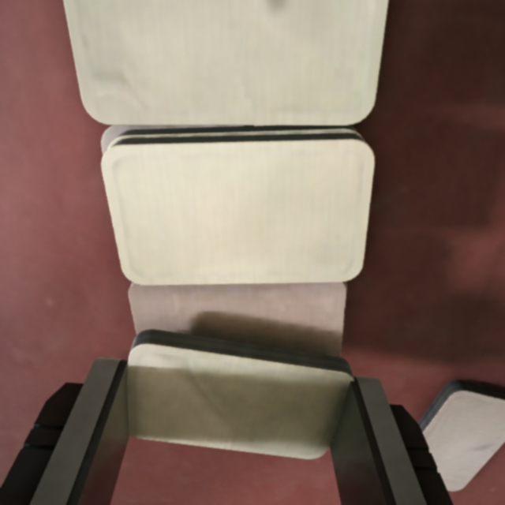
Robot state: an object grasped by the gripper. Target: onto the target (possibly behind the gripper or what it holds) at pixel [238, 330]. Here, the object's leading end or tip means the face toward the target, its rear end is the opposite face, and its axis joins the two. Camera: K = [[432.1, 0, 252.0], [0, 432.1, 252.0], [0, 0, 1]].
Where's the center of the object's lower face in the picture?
(236, 390)
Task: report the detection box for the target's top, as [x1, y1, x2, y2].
[123, 274, 349, 378]
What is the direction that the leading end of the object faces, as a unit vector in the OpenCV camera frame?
[-0.01, -0.49, 0.87]
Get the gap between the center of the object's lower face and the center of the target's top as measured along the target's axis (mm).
7.2 mm
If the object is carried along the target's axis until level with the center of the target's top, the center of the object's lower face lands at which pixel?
(237, 367)
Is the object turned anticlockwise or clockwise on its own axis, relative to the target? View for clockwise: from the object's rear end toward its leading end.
clockwise
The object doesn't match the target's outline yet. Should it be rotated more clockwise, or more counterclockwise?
It should be rotated more counterclockwise.
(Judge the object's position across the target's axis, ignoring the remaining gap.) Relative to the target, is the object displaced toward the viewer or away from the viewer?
Away from the viewer
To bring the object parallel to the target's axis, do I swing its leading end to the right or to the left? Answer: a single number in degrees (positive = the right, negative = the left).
1
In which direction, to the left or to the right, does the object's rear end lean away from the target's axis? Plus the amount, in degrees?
right, 1 degree
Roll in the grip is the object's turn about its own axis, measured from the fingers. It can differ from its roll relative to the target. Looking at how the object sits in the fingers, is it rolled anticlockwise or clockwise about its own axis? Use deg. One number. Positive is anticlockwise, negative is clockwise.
-6
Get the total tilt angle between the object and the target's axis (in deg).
1 degree
